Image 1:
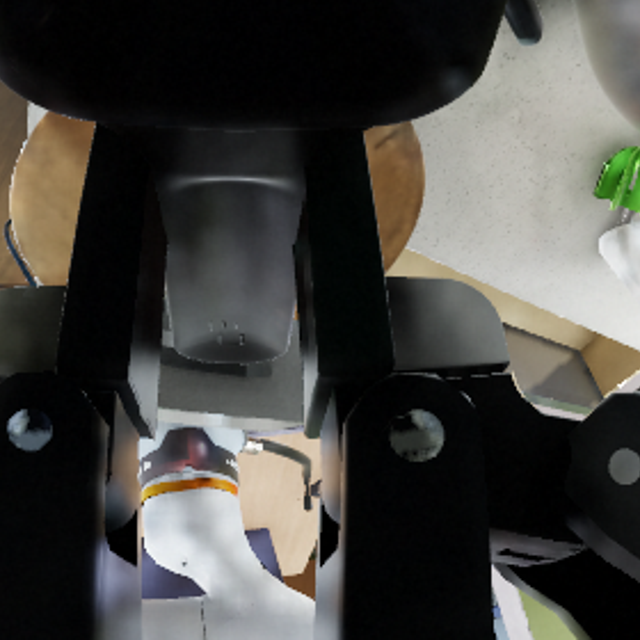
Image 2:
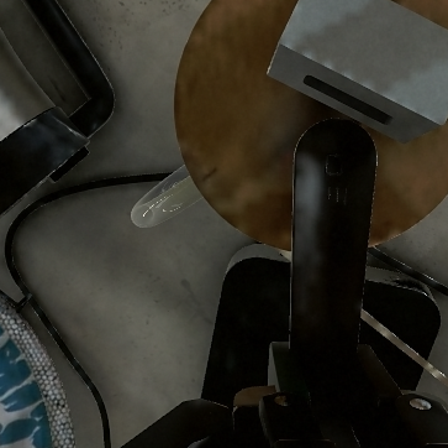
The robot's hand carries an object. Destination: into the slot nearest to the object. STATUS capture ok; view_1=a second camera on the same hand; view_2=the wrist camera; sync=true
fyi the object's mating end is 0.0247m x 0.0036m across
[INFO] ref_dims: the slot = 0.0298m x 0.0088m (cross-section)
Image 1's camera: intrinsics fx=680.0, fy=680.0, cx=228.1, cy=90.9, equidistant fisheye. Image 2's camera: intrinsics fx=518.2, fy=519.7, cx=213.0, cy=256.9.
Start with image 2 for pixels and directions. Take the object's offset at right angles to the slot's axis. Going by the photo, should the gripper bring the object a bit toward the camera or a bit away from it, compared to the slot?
A bit away from the camera, 1.5 mm.
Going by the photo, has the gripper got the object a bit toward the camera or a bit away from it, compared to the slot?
A bit toward the camera, 1.5 mm.
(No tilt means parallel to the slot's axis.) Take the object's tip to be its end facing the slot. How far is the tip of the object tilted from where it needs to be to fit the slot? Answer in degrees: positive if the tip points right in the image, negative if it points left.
-22°
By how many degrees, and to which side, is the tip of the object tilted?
22° to the left
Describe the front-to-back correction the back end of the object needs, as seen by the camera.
Leaning toward the camera
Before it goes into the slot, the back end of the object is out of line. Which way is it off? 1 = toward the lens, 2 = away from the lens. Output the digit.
2
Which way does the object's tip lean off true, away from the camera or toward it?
Toward
